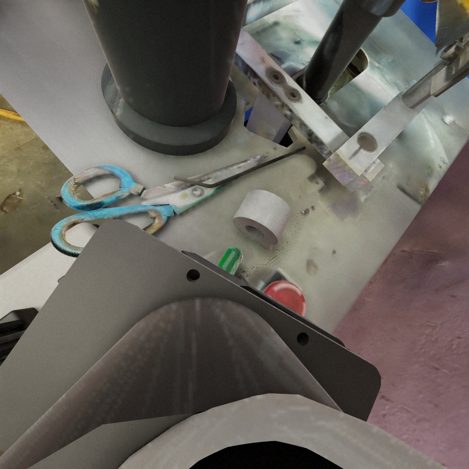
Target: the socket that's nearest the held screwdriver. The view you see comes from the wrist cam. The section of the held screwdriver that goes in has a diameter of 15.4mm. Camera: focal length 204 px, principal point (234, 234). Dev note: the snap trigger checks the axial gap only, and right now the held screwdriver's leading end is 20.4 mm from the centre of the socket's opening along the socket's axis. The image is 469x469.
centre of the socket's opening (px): (254, 231)
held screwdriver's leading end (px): (237, 249)
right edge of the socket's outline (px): (264, 237)
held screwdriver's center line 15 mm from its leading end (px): (228, 264)
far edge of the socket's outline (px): (252, 235)
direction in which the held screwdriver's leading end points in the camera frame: [0.48, -0.83, 0.30]
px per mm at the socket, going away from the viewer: 0.4
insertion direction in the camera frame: [0.48, -0.82, 0.31]
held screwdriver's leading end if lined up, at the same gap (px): (243, 251)
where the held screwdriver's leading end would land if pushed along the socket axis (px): (248, 229)
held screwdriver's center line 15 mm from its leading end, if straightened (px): (228, 264)
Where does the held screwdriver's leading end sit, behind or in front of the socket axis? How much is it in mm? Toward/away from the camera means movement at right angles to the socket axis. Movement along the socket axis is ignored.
Can't tell exactly from this view: somewhere between 6.0 mm in front and 4.0 mm behind. I'd look again from closer, or from another side.
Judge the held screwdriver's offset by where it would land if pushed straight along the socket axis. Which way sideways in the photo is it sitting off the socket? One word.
left
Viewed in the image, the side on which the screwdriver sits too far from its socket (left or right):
Left
